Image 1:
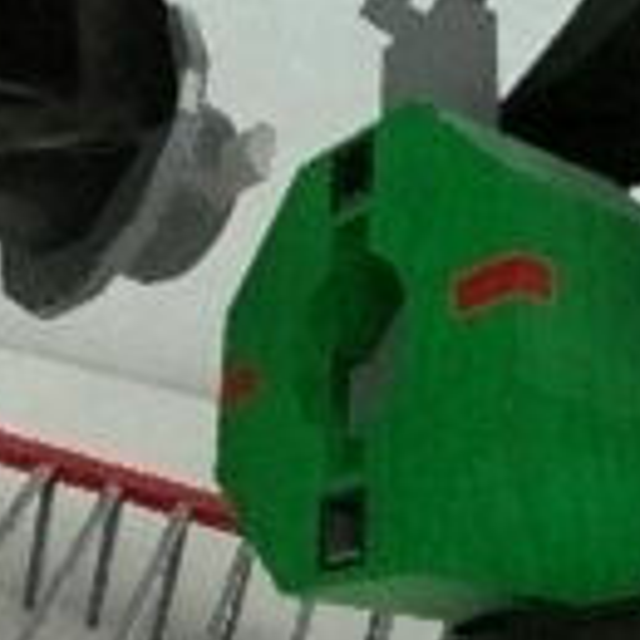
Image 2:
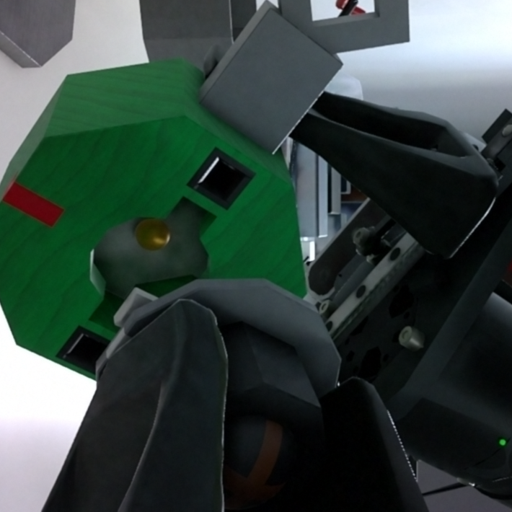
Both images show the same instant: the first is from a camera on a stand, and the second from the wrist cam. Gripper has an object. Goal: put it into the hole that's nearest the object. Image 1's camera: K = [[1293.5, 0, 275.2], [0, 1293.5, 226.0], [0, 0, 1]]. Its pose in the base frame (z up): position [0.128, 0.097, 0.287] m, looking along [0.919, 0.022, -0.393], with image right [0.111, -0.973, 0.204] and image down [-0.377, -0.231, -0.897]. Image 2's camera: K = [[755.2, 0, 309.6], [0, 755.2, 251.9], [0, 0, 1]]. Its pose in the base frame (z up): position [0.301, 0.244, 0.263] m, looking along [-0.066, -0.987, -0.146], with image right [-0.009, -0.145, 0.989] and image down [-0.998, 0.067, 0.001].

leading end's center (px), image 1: [193, 203]
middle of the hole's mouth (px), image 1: [347, 340]
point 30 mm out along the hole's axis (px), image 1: [160, 286]
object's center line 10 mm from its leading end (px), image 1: [127, 171]
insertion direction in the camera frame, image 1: [0.82, 0.27, 0.51]
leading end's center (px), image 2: [207, 337]
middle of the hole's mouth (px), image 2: [151, 268]
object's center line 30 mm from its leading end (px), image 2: [238, 451]
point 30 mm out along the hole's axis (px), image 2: [148, 355]
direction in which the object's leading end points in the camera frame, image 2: [-0.27, -0.47, 0.84]
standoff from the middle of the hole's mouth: 30 mm
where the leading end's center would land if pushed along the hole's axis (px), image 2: [202, 253]
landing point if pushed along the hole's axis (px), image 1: [379, 265]
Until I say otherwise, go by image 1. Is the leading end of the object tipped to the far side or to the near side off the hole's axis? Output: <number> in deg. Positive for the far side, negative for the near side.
1.1
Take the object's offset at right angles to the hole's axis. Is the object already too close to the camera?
Yes
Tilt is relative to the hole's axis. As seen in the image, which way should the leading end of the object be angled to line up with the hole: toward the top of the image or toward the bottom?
top
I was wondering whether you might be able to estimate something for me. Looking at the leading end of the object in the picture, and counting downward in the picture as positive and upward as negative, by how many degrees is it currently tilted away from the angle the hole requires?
+7.0°
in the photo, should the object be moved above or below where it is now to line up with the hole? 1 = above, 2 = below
2
